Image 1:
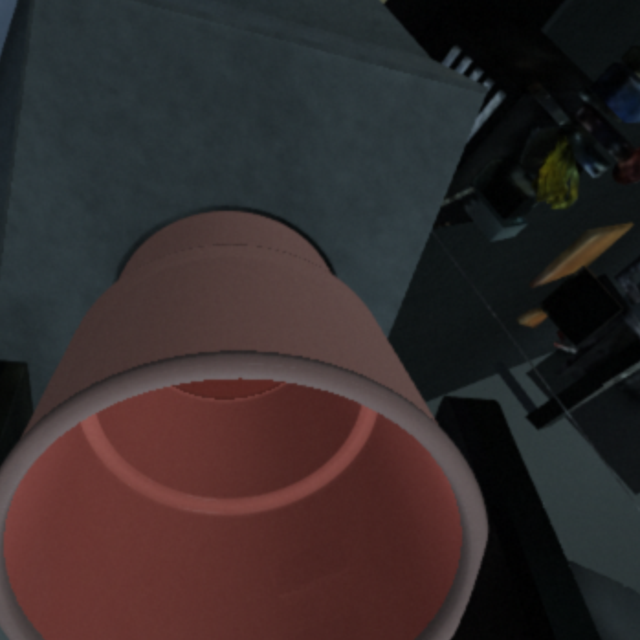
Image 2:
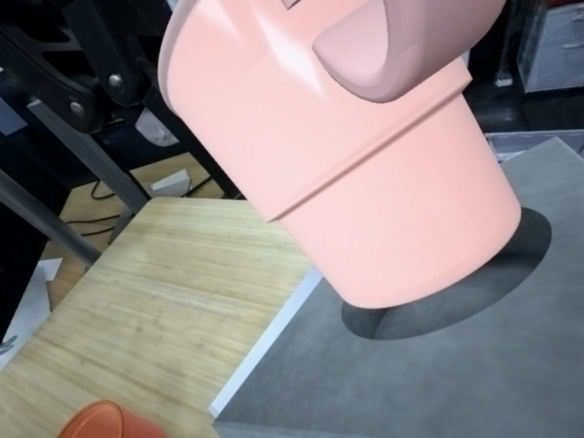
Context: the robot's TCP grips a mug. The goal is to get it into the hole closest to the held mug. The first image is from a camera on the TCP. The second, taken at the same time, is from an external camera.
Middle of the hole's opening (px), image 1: (225, 316)
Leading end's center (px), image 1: (225, 311)
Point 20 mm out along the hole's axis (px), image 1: (225, 368)
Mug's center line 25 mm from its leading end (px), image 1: (228, 380)
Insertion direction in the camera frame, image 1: [-0.01, -0.41, 0.91]
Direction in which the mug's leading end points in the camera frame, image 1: [-0.02, -0.41, 0.91]
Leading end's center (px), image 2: (419, 251)
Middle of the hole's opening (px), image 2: (425, 264)
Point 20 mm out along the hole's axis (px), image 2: (380, 200)
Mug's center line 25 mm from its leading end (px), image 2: (365, 172)
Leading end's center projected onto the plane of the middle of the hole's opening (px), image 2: (425, 260)
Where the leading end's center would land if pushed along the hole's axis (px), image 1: (225, 305)
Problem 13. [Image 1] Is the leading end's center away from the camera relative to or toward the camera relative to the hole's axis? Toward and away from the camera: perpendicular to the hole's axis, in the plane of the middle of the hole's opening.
Toward
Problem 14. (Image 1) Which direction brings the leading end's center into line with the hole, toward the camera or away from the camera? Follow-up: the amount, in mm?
Away, 3 mm
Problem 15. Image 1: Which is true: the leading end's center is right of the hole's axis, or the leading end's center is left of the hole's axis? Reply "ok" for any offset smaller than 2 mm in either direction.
ok
